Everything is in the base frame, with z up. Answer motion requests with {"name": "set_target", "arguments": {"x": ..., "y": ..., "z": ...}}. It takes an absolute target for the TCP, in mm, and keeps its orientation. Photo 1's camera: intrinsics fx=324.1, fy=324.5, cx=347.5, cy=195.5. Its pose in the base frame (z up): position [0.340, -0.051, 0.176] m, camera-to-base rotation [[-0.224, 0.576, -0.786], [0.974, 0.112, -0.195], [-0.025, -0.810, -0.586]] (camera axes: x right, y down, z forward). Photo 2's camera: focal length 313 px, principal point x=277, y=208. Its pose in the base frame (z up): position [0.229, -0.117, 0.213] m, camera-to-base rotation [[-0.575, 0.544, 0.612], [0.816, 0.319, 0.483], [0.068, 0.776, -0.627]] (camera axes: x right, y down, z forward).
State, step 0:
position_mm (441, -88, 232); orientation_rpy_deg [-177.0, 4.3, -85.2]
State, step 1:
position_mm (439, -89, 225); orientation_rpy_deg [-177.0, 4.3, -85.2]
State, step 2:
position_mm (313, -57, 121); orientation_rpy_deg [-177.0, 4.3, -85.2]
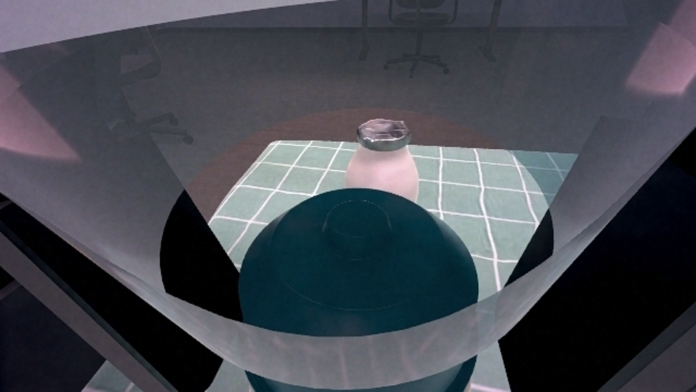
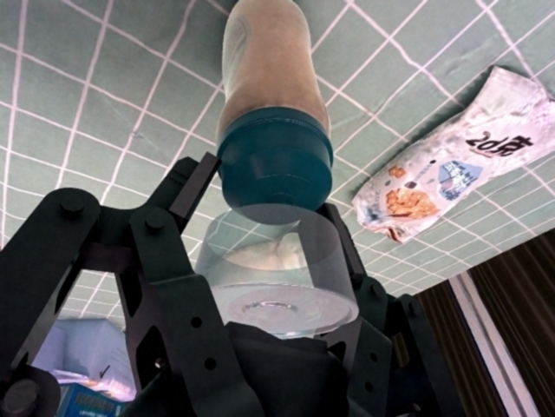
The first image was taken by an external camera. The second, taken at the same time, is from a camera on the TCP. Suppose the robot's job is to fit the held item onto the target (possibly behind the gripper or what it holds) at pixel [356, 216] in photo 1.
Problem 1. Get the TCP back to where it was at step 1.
{"name": "set_target", "arguments": {"x": 439, "y": -89, "z": 225}}
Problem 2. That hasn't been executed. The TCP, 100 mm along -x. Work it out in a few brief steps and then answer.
Now at (313, -57, 121)
Move by (-100, 0, 0)
x: 313 - 100 = 213
y: -57 + 0 = -57
z: 121 + 0 = 121
Answer: {"name": "set_target", "arguments": {"x": 213, "y": -57, "z": 121}}
